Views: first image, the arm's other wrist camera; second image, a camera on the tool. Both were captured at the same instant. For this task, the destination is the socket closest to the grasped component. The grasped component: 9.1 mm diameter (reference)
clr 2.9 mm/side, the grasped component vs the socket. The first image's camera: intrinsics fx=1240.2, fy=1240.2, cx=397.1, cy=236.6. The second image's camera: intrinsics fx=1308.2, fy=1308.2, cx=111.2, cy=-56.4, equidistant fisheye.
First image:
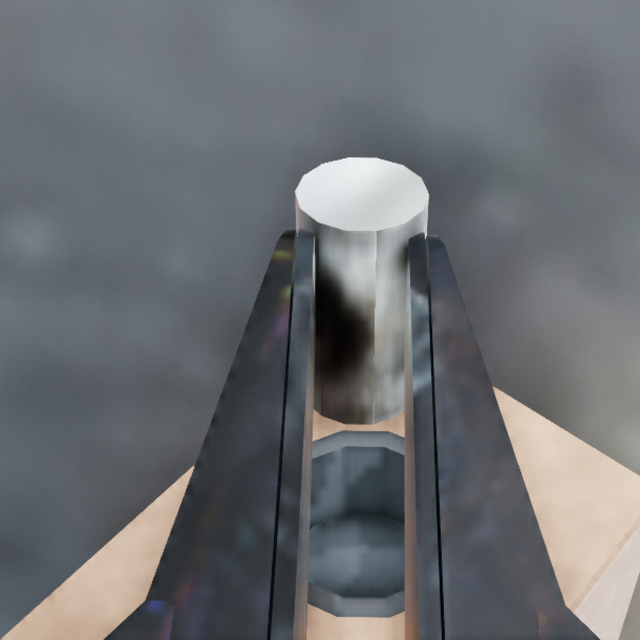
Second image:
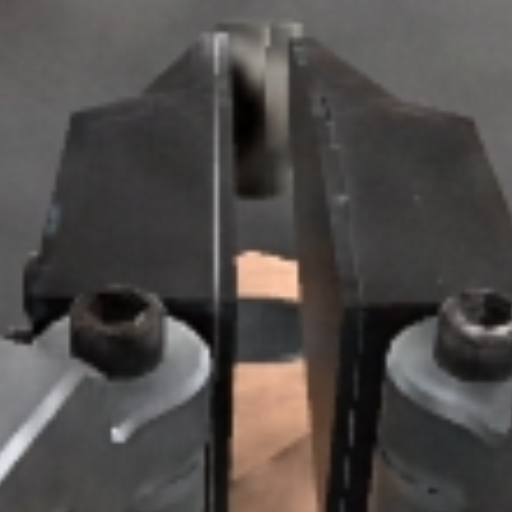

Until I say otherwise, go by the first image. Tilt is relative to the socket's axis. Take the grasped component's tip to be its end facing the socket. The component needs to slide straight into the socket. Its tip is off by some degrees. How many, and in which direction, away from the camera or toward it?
9 degrees, toward the camera.

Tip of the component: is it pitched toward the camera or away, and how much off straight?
Toward, 9°

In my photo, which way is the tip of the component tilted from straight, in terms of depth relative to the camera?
Toward the camera

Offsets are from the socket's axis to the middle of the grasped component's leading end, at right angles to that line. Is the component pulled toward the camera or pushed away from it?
pushed
